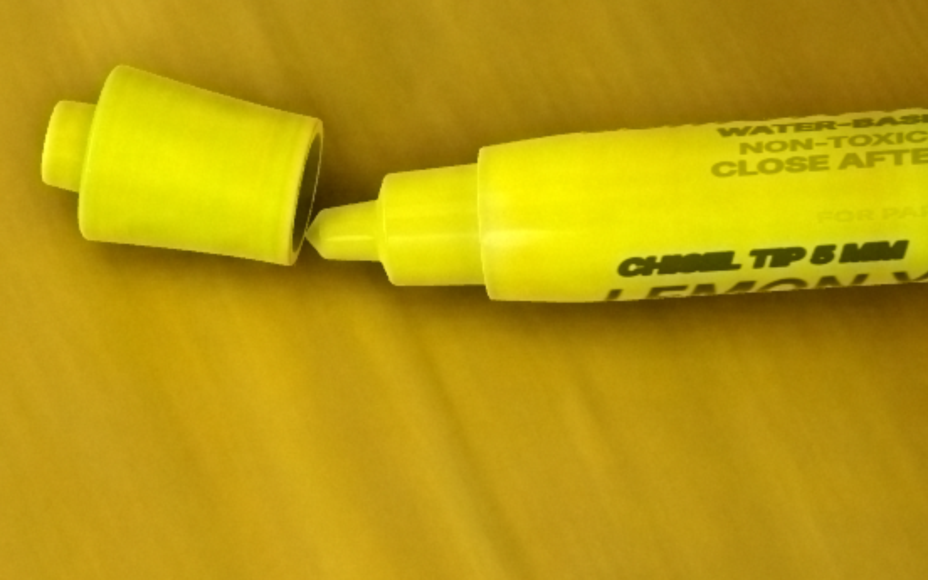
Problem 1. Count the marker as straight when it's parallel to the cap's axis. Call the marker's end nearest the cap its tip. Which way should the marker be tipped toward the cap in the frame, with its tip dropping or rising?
rising
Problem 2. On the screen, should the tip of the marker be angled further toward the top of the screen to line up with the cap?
Yes
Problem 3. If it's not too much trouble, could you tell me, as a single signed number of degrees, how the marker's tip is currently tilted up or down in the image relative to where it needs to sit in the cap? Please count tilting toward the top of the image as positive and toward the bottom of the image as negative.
-15°
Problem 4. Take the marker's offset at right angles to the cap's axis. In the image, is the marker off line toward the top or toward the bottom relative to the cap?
Toward the bottom
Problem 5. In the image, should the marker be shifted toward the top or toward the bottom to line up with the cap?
Toward the top
